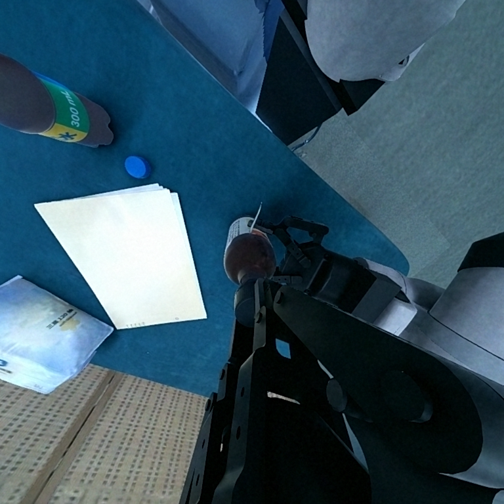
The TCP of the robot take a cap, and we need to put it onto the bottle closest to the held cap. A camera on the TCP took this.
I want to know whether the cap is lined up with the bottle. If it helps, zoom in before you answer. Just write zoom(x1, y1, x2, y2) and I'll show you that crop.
zoom(220, 240, 320, 340)
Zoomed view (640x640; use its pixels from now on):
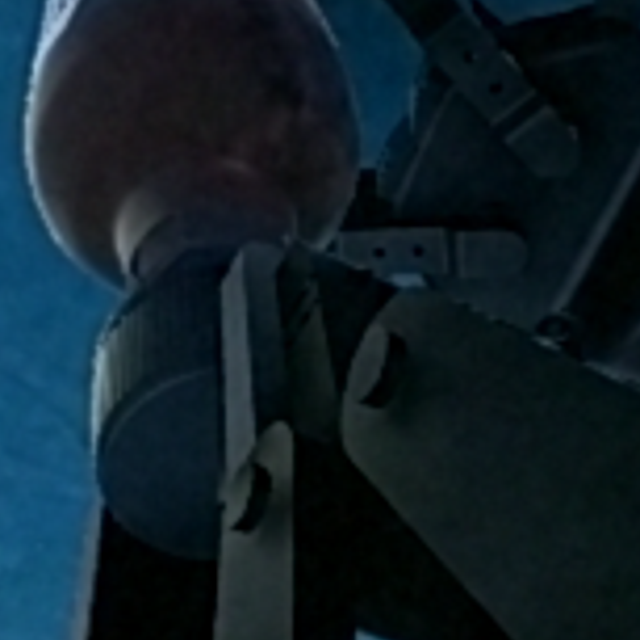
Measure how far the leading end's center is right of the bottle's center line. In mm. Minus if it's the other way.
-1.5
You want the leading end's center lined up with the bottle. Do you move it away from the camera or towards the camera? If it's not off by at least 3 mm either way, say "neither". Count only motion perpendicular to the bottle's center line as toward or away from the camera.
Away
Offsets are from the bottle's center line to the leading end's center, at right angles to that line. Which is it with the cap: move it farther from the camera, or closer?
Move it farther from the camera, 7.8 mm.
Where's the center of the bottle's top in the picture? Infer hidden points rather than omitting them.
[216, 301]
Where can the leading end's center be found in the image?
[213, 360]
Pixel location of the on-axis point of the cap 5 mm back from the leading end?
[215, 387]
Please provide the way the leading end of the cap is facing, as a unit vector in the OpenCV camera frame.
[-0.06, -0.39, 0.92]
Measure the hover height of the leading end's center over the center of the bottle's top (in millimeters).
22.7
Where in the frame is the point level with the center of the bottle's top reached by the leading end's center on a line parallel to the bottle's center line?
[200, 259]
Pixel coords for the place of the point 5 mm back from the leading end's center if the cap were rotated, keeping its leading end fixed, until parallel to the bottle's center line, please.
[216, 387]
